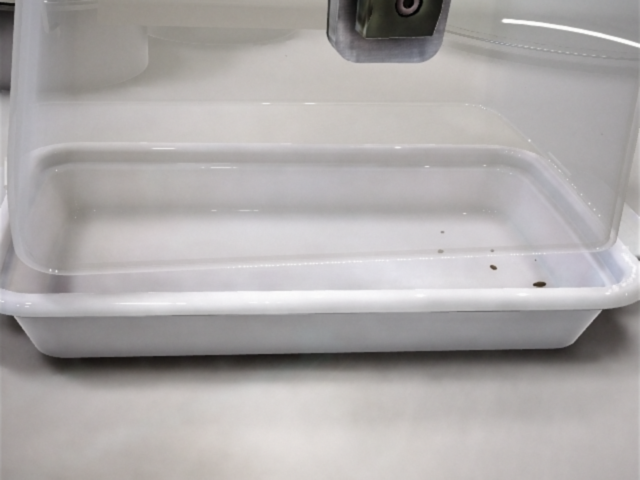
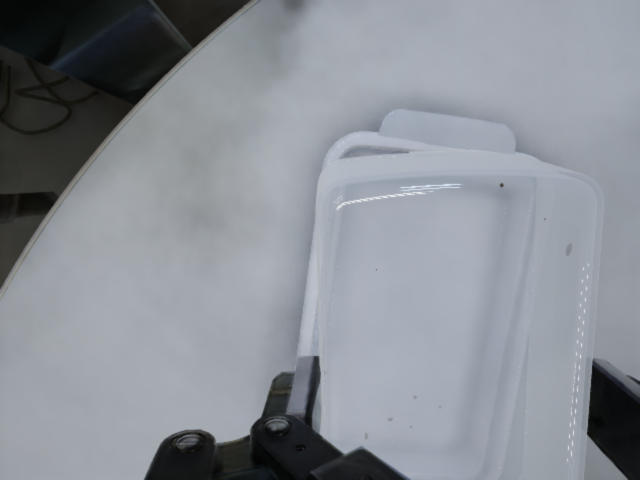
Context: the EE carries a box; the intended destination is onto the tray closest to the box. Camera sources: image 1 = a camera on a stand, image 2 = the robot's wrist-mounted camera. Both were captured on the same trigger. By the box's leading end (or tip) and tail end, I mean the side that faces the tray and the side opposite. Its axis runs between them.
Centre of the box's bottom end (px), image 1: [305, 172]
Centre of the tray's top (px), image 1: [305, 207]
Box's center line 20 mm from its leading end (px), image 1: [314, 101]
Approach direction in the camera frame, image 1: [-0.05, 0.90, 0.43]
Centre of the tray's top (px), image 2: [417, 326]
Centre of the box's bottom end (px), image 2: [425, 332]
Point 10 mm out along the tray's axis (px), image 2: [423, 333]
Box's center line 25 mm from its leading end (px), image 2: [434, 357]
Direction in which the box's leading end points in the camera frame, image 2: [0.08, -0.17, 0.98]
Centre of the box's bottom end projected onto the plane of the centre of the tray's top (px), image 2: [419, 325]
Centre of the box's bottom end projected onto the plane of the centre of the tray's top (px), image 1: [303, 206]
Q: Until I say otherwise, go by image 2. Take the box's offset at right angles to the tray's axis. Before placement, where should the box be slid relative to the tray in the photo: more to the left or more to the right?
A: It should be slid more to the left.
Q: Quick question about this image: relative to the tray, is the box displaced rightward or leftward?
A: It's displaced rightward.
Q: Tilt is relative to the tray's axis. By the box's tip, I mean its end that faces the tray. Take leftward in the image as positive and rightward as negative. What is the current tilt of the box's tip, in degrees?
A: -7°
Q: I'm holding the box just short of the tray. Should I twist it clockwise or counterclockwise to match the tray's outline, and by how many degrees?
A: Clockwise, 9 degrees.
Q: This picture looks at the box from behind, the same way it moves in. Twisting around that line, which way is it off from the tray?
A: Counterclockwise.
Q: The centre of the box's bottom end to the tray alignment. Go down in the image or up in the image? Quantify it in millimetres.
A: 0 mm
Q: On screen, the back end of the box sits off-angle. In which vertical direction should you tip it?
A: Up
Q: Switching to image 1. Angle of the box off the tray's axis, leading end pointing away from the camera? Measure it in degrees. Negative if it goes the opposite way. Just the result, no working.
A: 6
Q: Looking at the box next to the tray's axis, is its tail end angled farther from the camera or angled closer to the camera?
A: Closer
